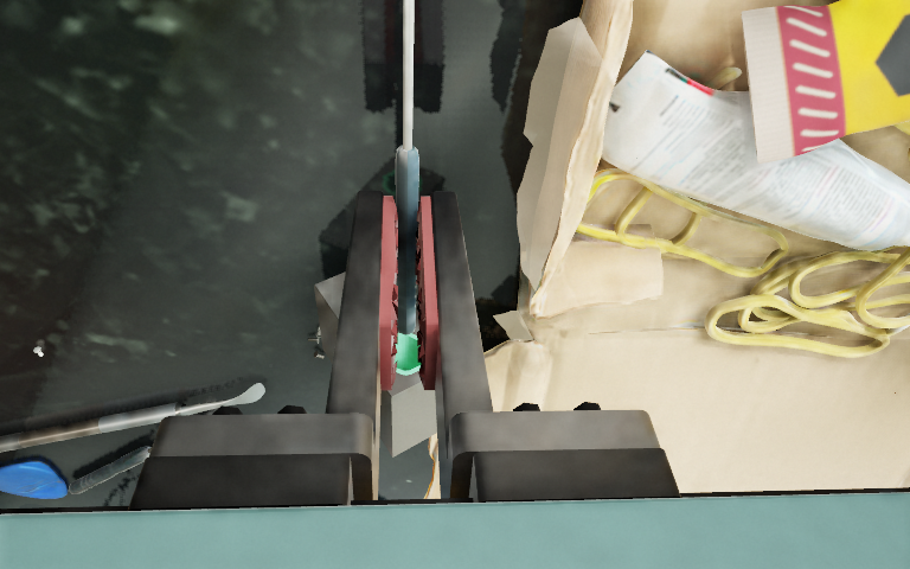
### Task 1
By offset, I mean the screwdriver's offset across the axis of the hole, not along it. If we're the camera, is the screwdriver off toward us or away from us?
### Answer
away from us
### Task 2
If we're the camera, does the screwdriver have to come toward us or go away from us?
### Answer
toward us
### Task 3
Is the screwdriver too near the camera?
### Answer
No
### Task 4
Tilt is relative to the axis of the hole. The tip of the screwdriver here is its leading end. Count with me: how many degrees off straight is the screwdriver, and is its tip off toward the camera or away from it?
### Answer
4.9 degrees, toward the camera.
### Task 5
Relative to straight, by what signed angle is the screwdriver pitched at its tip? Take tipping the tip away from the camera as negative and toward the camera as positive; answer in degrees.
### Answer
+4.9°
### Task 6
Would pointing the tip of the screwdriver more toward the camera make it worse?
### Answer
Yes
